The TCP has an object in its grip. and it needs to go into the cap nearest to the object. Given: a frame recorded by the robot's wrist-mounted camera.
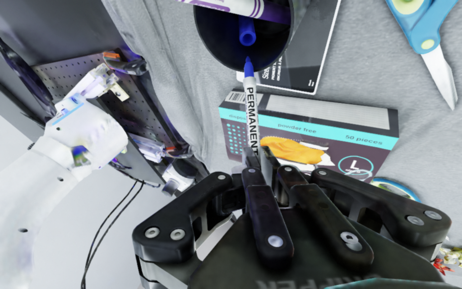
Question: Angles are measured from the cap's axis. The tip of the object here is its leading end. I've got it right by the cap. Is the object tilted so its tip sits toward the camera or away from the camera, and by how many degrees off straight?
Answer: Tip toward the camera, 18.5°

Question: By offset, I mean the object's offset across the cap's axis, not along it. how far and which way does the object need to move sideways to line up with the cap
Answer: 2 mm right

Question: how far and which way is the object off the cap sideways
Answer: 2 mm left

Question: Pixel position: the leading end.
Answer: x=247, y=56

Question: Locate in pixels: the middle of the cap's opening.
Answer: x=247, y=38

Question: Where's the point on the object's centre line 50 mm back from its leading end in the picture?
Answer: x=251, y=109

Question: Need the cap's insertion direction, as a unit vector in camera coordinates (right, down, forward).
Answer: [-0.02, -0.86, 0.52]

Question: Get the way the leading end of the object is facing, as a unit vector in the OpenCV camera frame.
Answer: [-0.05, -0.97, 0.22]

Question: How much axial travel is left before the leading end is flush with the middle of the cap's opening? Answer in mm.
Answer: 26 mm

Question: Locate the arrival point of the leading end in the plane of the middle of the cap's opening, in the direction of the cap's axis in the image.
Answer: x=246, y=39
